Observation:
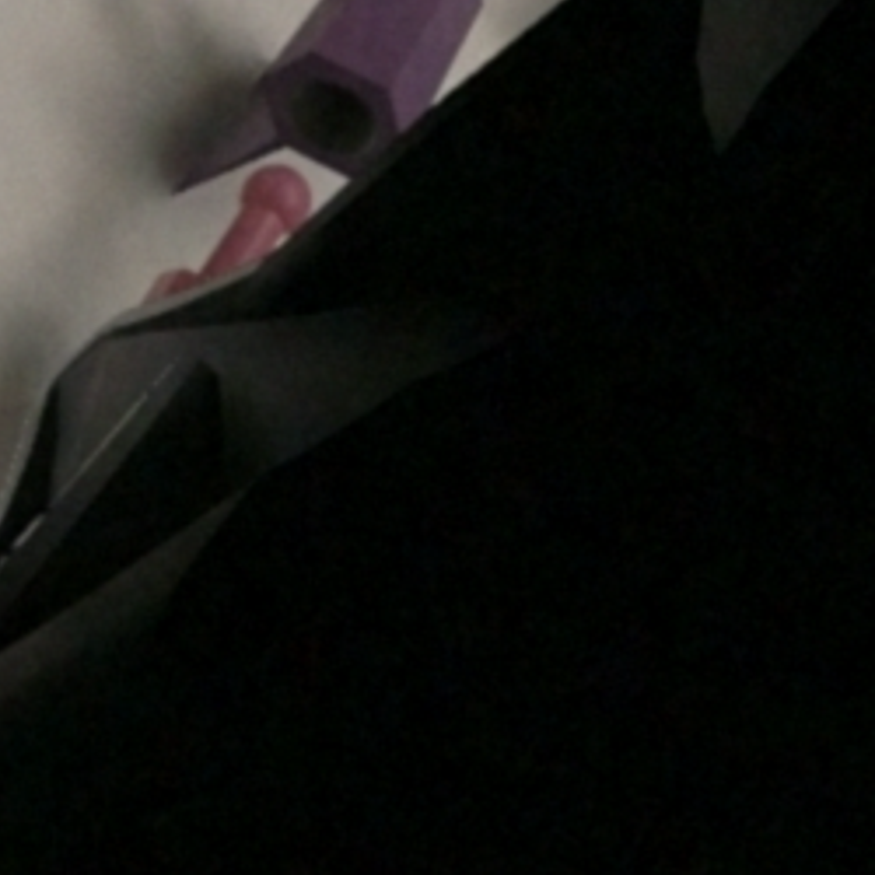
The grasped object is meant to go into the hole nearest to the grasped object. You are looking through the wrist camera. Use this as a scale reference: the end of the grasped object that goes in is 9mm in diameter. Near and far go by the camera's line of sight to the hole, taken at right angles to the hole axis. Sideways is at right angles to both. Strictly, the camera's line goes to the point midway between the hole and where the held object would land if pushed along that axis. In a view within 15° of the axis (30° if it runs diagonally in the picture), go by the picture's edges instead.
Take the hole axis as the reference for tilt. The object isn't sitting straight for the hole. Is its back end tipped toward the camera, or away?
Away

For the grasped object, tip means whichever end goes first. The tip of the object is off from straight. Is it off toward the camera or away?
toward

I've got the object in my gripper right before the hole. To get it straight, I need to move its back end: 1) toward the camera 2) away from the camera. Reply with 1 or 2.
1

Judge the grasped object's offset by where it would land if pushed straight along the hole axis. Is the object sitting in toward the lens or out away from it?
out
